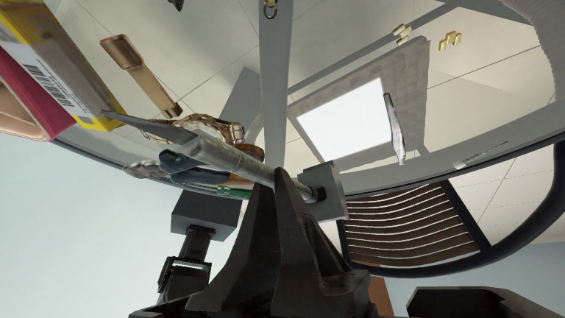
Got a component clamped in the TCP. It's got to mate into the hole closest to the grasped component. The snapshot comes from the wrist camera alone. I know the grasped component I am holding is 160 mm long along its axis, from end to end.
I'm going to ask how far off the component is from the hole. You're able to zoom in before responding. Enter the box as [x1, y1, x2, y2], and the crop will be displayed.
[260, 150, 360, 250]
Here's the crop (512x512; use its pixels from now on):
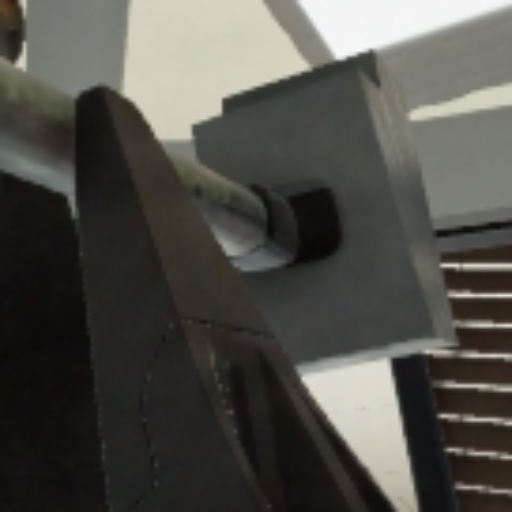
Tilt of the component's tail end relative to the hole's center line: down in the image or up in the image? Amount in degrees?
1 deg up
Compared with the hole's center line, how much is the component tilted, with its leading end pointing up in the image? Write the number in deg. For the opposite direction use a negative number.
-1
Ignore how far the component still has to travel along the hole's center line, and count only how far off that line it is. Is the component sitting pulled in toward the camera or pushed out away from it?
Pushed out away from the camera, 4 mm.
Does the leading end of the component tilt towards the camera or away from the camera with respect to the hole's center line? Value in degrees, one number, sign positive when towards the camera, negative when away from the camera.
1
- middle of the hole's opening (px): [295, 222]
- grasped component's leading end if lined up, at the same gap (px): [291, 220]
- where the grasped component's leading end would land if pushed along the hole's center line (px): [269, 237]
